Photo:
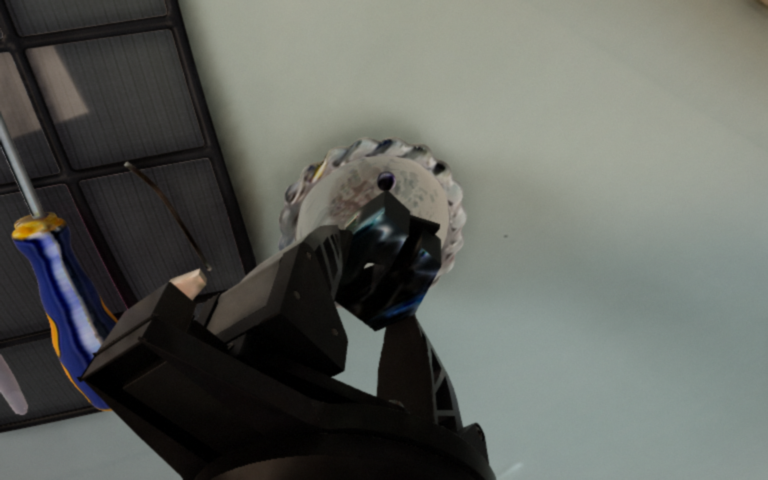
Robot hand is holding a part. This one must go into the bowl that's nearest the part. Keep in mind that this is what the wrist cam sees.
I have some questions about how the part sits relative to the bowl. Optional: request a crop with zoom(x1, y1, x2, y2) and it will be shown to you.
zoom(220, 100, 490, 370)
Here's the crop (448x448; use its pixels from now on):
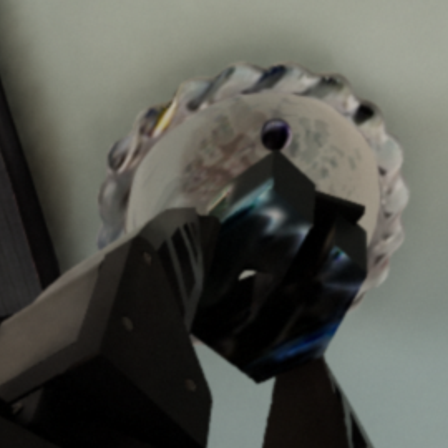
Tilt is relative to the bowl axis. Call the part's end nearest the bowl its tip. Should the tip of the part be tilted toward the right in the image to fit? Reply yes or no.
no
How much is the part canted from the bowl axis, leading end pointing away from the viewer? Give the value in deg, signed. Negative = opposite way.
-4.5
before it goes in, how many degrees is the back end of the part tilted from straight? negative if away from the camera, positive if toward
-4.5°
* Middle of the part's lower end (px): (272, 253)
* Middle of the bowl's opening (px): (257, 220)
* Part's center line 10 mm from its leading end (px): (268, 277)
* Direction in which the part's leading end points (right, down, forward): [0.09, -0.57, 0.82]
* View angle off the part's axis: 36.8°
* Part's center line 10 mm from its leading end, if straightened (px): (278, 272)
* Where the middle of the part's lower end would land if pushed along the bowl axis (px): (260, 219)
